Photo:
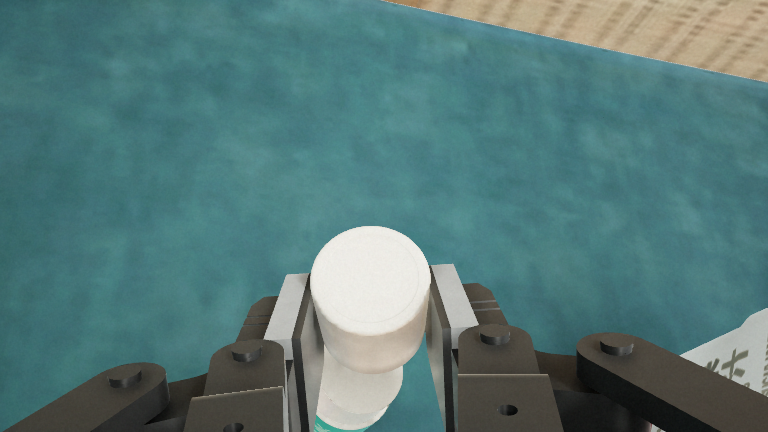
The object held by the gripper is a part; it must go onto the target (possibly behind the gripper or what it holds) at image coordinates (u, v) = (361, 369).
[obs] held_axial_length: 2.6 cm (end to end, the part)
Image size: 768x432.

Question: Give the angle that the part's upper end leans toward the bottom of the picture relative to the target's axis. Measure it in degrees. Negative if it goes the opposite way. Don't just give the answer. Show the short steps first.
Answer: Leading end at (372, 323)
20 mm back along its center line: (371, 288)
If it were straight, that would be at (394, 293)
The difference has a component of 3.4 px toward the top of the picture
At about 4.34 px/mm, that's 3.4 / 4.34 = 0.8 mm
Its upper end leans asin(0.8 / 20) = 2° that way, so its leading end points toward the bottom of the picture
=> -2
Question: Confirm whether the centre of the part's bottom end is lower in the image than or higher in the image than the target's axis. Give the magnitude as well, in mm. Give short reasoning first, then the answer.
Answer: Leading end at (372, 323), target at (361, 369)
Gap along the axis ≈ 12.3 mm
Pushed straight on, it lands at (361, 338)
Its miss has a component of 30.2 px toward the top of the picture
Scale that way ≈ 3.87 px/mm
Offset = 30.2 / 3.87 = 7.8 mm
=> 7.8 mm higher
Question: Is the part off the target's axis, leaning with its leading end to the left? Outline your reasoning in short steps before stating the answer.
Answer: Leading end at (372, 323)
20 mm back along its center line: (371, 288)
If it were straight, that would be at (394, 293)
The difference has a component of 23.3 px to the left
At about 4.52 px/mm, that's 23.3 / 4.52 = 5.2 mm
Its upper end leans asin(5.2 / 20) = 15° that way, so its leading end points to the right
=> No
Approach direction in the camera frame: [-0.25, 0.46, 0.85]
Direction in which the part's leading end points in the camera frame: [0.01, 0.51, 0.86]
